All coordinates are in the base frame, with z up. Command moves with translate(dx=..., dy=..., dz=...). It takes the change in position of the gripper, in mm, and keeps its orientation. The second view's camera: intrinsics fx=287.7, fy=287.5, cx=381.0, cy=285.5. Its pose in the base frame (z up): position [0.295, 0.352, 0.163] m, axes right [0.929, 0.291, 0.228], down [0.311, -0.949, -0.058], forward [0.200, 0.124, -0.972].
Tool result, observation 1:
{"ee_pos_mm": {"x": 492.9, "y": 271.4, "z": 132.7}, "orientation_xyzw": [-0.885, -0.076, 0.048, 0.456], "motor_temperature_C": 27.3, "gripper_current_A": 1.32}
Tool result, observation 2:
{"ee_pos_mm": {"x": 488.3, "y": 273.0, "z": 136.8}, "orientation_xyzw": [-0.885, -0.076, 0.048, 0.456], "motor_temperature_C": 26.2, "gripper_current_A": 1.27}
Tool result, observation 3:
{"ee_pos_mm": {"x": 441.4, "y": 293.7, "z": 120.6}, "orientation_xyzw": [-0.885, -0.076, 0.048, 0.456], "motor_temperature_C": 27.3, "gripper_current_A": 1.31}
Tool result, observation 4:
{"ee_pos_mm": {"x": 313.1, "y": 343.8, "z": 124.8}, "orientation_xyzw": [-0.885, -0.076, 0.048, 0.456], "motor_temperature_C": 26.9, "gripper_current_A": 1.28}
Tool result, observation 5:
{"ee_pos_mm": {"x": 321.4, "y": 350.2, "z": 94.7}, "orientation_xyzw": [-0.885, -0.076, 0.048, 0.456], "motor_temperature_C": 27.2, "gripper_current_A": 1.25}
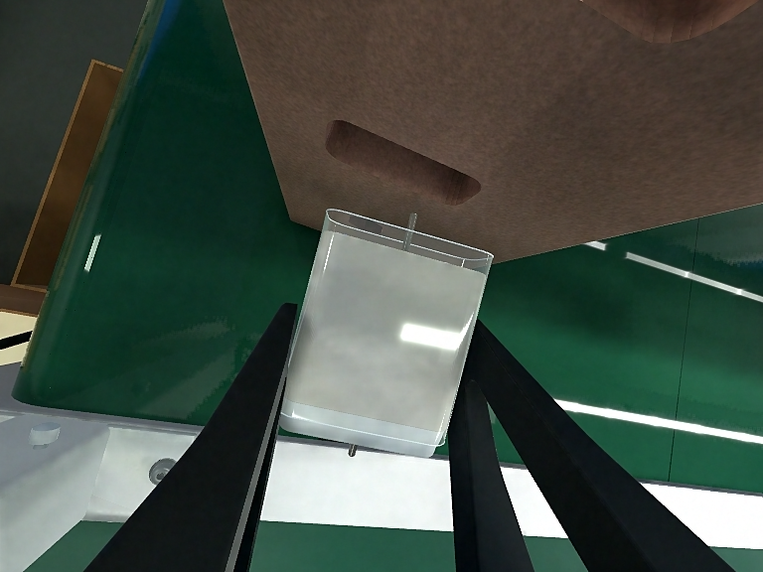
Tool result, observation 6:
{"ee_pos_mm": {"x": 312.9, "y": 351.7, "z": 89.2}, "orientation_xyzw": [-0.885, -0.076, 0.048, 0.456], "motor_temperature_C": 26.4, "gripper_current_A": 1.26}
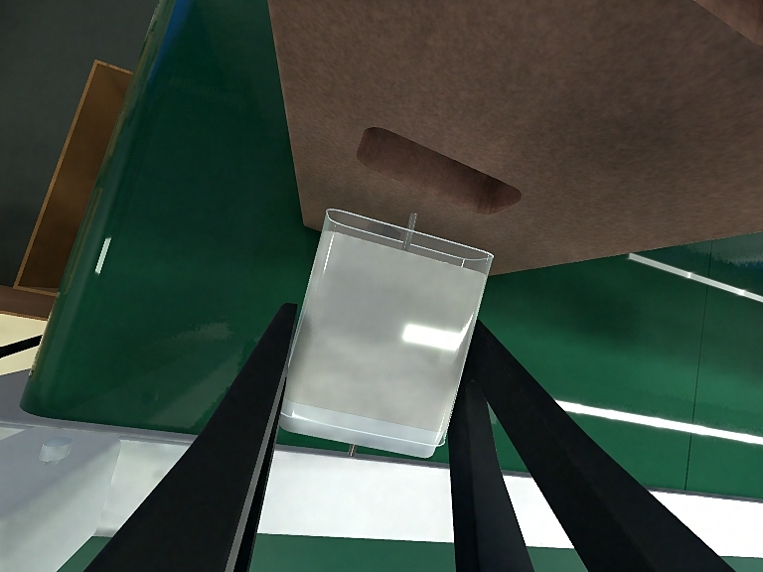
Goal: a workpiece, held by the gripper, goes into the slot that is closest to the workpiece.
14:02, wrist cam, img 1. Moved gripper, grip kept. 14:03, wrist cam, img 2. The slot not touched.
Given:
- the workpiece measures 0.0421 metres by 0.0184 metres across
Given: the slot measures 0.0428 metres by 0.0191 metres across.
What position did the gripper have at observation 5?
{"x": 321.4, "y": 350.2, "z": 94.7}
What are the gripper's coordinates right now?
{"x": 312.9, "y": 351.7, "z": 89.2}
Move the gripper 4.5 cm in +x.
translate(dx=45.0, dy=0.0, dz=0.0)
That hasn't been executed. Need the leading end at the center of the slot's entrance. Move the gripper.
translate(dx=2.7, dy=10.8, dz=1.2)
